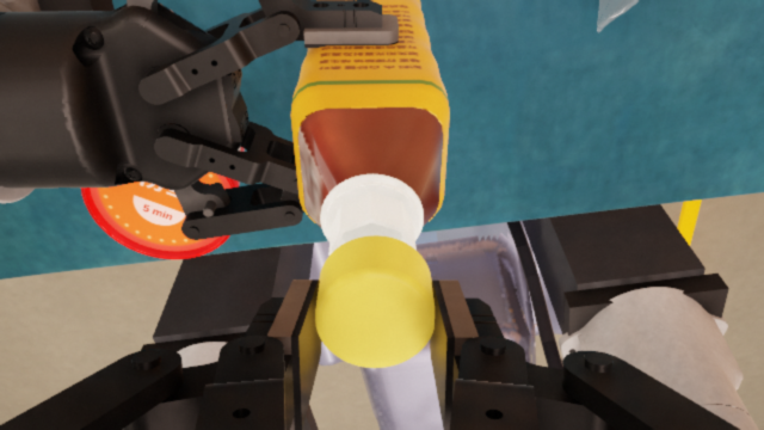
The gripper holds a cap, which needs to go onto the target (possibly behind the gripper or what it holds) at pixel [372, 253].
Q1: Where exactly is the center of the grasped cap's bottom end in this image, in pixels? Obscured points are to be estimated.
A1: (375, 284)

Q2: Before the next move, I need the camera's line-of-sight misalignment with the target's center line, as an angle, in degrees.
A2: 39

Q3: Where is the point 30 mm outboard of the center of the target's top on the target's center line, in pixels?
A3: (373, 329)

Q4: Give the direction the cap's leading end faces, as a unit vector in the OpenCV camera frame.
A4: [-0.01, -0.44, 0.90]

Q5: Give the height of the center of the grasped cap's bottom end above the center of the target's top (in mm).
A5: 13.4

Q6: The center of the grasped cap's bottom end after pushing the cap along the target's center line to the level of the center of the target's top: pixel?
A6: (375, 253)

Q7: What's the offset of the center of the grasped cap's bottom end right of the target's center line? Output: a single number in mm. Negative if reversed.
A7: +0.7

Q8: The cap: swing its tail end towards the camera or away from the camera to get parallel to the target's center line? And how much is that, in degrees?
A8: 9° away

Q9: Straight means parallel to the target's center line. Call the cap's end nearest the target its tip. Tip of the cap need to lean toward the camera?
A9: Yes
